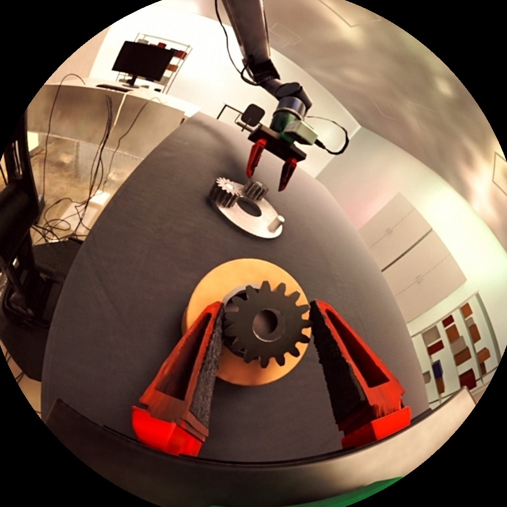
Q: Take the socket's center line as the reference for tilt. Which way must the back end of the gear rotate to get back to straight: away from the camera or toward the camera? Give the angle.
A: Away from the camera, 17°

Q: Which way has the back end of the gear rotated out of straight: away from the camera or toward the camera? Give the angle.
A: Toward the camera, 17°

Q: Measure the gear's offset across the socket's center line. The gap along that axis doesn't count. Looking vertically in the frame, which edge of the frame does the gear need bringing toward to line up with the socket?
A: The top edge

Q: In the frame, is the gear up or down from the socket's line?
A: It's down from the line in the frame.

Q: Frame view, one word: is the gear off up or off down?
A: down

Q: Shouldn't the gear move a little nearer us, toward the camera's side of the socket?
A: Yes

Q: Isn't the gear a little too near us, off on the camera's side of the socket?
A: No

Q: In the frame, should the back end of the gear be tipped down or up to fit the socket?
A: up

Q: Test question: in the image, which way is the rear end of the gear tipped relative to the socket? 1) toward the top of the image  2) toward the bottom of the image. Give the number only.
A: 2

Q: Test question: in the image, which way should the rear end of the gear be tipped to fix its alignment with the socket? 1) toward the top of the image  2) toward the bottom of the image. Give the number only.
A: 1
